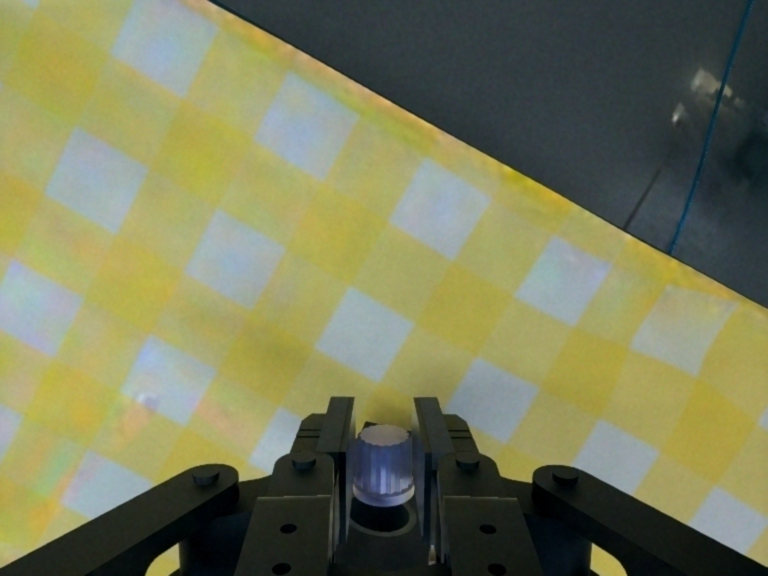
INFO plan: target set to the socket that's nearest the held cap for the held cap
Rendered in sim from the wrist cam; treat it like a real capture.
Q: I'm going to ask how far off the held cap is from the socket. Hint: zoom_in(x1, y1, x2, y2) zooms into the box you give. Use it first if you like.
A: zoom_in(300, 430, 440, 570)
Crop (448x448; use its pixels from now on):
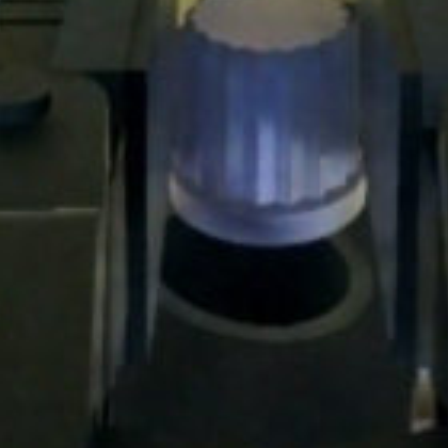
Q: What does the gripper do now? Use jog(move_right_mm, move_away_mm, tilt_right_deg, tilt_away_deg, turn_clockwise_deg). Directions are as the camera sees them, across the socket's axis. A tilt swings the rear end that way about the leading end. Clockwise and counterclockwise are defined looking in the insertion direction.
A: jog(-0.4, -0.5, 9, 1, 0)
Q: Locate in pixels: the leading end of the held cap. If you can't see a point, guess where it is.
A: (267, 190)
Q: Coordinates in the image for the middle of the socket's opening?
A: (249, 261)
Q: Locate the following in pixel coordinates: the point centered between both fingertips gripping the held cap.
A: (268, 32)
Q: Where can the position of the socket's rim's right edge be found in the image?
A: (350, 282)
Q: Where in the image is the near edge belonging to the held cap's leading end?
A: (258, 244)
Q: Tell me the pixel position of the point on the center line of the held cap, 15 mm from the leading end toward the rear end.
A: (269, 29)
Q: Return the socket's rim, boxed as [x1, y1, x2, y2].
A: [148, 204, 350, 325]
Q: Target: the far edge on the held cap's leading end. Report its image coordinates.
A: (276, 140)
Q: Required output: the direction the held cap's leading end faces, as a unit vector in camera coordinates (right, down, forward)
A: [-0.01, 0.98, 0.18]
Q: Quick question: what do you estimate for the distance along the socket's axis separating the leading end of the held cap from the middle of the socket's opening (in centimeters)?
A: 0.67 cm
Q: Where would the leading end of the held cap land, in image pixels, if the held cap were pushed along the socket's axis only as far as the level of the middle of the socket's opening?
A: (255, 259)
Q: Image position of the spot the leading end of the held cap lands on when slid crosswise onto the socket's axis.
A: (262, 192)
